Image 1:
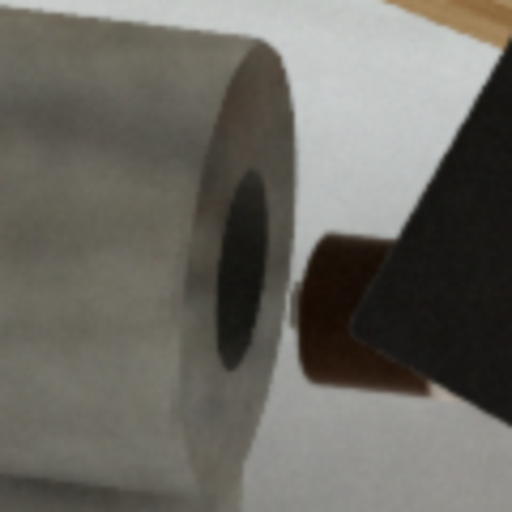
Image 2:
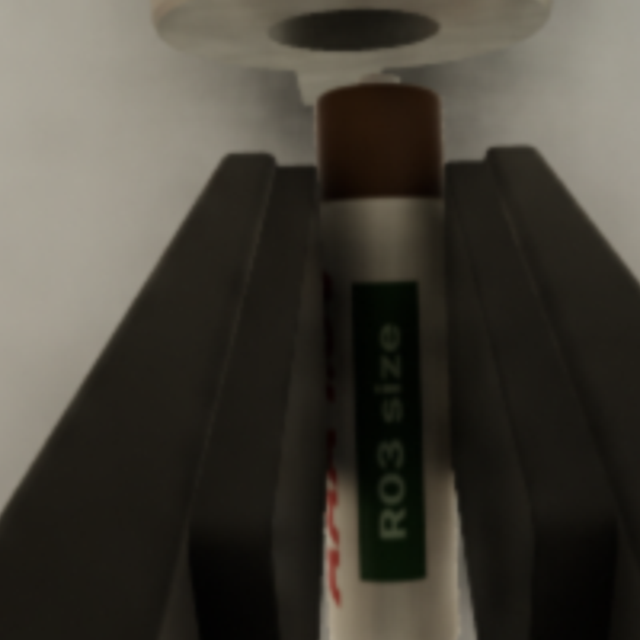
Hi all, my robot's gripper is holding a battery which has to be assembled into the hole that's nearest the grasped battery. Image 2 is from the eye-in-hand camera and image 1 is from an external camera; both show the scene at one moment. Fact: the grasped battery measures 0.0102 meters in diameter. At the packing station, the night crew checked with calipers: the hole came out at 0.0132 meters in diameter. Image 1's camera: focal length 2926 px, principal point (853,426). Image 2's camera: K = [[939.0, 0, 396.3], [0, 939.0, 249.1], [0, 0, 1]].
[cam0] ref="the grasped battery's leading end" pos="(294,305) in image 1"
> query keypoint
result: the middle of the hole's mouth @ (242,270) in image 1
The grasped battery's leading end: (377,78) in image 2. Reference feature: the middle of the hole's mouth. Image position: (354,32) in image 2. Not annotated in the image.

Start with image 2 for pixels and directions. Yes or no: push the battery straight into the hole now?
No. Shift the battery 1.7 mm to the left and 2.8 mm nearer to the camera. Then slide it straight in.
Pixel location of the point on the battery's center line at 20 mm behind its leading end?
(385,329)
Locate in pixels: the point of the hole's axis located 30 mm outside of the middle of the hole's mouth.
(371,423)
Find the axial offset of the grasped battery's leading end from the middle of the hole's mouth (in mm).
3.1
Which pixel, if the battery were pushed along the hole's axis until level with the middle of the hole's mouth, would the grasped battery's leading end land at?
(376,39)
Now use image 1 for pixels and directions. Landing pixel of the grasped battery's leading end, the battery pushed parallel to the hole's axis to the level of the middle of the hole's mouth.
(248,299)
